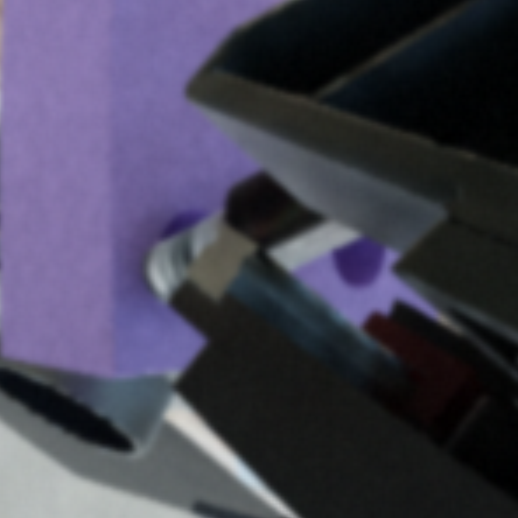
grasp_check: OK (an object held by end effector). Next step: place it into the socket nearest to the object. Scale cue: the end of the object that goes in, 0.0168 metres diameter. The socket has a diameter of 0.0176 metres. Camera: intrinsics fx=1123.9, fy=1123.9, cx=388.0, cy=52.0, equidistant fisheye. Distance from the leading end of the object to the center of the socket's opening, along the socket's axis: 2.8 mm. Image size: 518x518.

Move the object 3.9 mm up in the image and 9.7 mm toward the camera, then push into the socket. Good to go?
Not yet. That move goes the wrong way. Swing the object's rear end 22 degrees down in the image and 5 degrees toward the camera, pivoting on its leading end. Move the object 3.9 mm up in the image and 9.7 mm away from the camera. Then slide it straight in.
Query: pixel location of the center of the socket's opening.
(195, 256)
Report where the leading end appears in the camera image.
(164, 275)
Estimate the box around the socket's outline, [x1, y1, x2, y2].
[159, 208, 230, 303]
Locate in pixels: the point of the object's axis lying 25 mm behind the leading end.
(266, 224)
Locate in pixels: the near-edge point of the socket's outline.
(158, 253)
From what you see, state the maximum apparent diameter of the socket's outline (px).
96 px
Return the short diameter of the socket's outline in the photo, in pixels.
71 px
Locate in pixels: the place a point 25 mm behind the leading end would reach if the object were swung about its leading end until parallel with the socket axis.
(264, 281)
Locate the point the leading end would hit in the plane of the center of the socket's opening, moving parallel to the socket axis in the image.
(154, 275)
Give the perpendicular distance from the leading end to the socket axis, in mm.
10.4 mm
